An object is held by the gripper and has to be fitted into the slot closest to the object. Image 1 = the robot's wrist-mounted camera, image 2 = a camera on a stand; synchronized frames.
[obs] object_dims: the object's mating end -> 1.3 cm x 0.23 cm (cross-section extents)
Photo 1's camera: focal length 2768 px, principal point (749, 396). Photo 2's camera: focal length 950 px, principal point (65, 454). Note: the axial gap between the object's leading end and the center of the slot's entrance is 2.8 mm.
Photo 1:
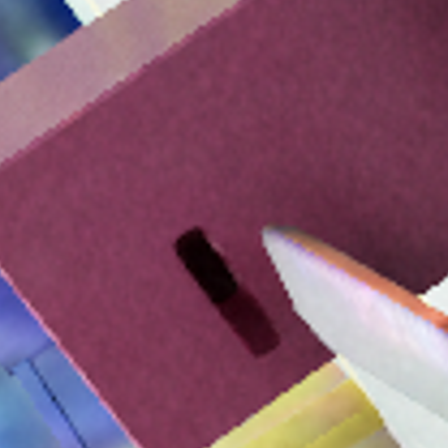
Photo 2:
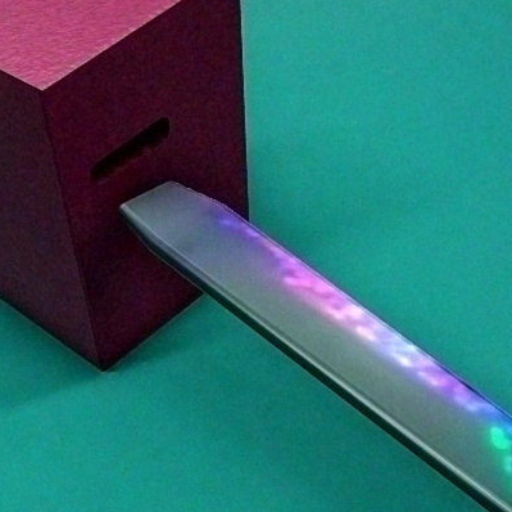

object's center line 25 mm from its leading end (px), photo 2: (281, 299)
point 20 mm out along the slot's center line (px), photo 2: (244, 210)
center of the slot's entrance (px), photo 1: (228, 292)

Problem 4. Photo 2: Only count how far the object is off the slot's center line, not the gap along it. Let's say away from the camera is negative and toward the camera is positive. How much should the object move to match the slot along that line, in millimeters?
+3.7 mm

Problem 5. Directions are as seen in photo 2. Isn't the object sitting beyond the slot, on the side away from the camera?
Yes
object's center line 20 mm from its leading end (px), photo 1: (366, 318)

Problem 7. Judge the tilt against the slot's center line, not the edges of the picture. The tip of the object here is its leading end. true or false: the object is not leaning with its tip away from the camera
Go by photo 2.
true

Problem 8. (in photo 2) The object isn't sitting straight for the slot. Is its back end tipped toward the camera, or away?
Away
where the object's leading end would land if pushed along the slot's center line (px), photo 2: (131, 189)

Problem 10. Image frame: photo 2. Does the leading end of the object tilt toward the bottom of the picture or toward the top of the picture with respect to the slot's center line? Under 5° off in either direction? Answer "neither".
up

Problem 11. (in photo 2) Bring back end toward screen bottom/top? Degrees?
Toward screen top, 7°
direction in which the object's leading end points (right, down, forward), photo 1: [-0.48, -0.24, 0.84]
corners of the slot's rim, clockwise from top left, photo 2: (88, 168), (167, 113), (170, 136), (92, 191)

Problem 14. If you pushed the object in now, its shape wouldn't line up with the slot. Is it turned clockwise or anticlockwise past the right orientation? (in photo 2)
It's turned clockwise past it.

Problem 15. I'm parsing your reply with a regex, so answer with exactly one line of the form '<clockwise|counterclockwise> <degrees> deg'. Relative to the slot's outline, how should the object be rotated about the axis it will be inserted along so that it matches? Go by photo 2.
counterclockwise 9 deg
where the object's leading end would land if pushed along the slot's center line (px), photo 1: (281, 264)
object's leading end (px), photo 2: (145, 197)
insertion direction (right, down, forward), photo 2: [-0.64, -0.52, 0.56]
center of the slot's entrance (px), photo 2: (130, 152)
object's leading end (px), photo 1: (288, 271)
